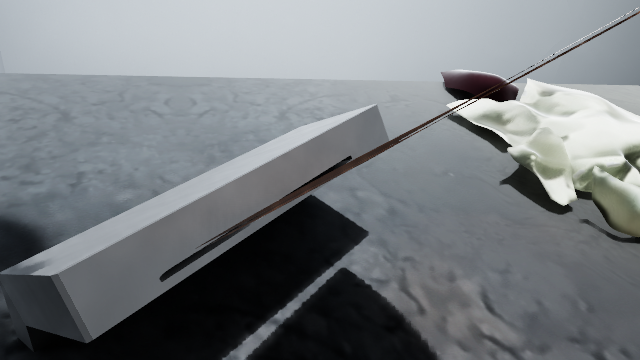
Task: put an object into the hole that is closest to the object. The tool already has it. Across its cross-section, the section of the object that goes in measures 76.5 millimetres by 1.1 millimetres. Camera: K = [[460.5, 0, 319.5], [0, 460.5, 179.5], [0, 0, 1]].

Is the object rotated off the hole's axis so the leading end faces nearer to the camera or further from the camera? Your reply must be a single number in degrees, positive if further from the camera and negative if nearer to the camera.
-1
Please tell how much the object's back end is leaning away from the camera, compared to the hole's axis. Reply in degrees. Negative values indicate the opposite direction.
+1
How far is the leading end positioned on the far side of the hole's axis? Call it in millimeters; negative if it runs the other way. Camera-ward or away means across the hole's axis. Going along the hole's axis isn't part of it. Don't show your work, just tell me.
+2
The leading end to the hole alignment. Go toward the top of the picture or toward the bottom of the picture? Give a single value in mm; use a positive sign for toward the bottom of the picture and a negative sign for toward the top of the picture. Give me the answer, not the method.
+1
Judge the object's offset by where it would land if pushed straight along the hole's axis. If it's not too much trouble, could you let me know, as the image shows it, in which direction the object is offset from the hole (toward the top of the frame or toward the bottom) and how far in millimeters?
Toward the top of the frame, 1 mm
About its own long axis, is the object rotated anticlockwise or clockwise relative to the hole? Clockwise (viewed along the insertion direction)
clockwise
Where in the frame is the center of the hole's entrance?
(275, 205)
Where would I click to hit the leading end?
(297, 196)
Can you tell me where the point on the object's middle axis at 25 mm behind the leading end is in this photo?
(364, 160)
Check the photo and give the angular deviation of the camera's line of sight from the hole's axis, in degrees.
41
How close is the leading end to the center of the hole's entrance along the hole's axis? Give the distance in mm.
6 mm
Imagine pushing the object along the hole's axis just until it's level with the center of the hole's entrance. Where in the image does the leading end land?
(281, 199)
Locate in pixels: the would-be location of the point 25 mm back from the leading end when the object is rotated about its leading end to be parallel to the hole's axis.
(369, 185)
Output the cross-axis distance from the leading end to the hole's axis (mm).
3
